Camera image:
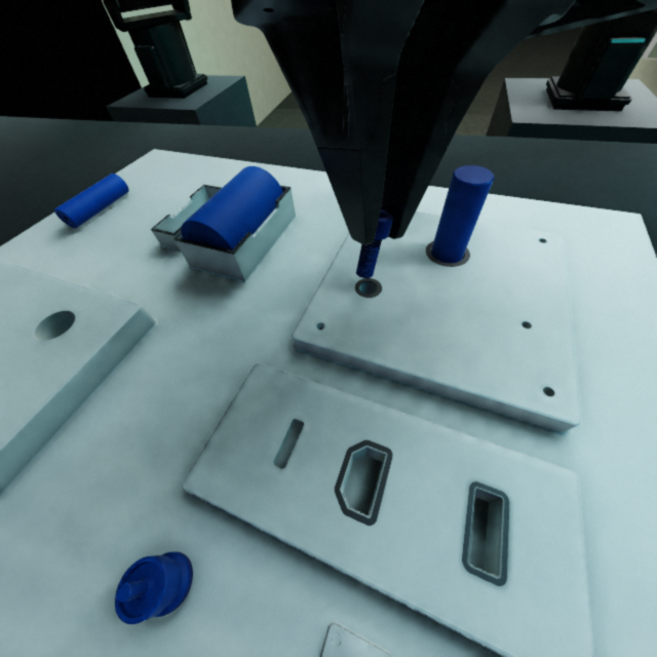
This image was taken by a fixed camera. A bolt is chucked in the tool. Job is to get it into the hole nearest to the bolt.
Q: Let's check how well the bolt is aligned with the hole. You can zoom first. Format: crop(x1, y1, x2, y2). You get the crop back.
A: crop(290, 210, 400, 320)
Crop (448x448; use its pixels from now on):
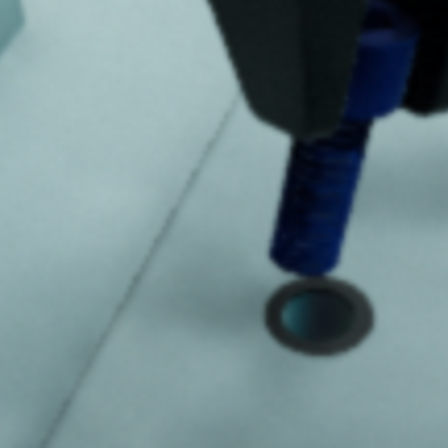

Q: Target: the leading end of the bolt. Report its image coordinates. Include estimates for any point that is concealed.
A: (303, 259)

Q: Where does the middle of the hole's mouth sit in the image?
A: (318, 314)

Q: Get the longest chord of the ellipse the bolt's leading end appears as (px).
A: 70

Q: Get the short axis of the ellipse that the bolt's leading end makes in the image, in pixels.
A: 38

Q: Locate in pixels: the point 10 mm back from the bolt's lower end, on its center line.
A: (320, 182)

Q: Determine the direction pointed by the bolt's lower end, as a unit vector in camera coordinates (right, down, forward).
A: [-0.11, 0.72, 0.69]

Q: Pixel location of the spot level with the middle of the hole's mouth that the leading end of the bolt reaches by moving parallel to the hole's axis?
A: (300, 304)

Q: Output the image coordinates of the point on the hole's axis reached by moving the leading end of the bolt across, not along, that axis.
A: (322, 270)

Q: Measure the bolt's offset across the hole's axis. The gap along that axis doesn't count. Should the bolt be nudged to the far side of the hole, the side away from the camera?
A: No

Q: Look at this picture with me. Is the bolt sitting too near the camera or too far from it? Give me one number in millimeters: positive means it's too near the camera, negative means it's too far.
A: -2 mm

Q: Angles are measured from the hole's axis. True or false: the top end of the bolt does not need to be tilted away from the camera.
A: True

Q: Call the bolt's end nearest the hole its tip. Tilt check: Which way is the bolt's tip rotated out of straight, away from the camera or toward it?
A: The tip is rotated 11° toward the camera.

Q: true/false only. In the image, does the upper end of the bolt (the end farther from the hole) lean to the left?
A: false

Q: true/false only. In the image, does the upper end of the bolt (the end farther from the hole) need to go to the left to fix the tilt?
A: true
